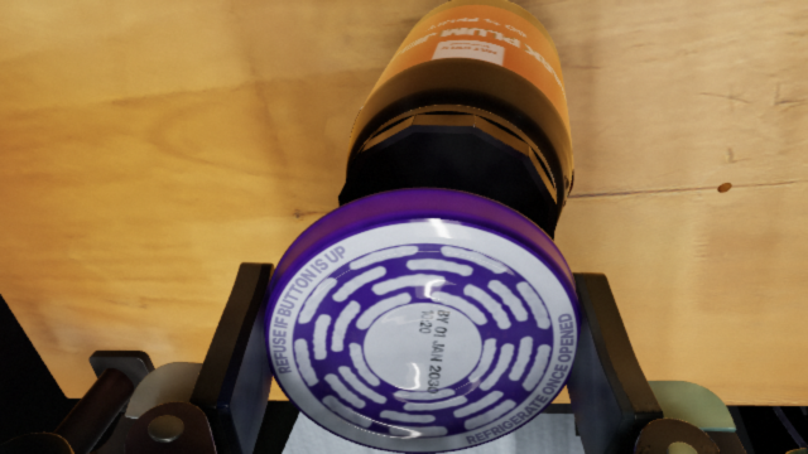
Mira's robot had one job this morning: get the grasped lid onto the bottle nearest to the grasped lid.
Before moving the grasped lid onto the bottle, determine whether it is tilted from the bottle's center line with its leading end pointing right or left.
left

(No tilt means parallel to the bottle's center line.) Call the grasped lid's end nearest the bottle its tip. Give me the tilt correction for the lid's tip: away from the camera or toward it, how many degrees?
Toward the camera, 1.8°

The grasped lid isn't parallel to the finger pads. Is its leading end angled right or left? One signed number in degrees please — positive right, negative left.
-1.2

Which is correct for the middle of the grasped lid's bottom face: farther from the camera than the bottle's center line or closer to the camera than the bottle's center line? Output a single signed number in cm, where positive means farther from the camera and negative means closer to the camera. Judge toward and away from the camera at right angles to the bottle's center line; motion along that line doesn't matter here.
0.05

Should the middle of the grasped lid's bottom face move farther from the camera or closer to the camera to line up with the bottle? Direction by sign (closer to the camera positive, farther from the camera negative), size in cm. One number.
0.05
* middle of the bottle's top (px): (444, 226)
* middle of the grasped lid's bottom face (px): (421, 321)
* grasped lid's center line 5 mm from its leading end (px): (422, 337)
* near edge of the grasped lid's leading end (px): (451, 187)
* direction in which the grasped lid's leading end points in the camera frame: [0.00, -0.53, 0.85]
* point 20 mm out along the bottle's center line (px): (434, 269)
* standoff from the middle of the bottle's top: 3.91 cm
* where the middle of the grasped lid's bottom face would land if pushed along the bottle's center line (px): (443, 227)
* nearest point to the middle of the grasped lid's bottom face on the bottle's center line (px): (422, 320)
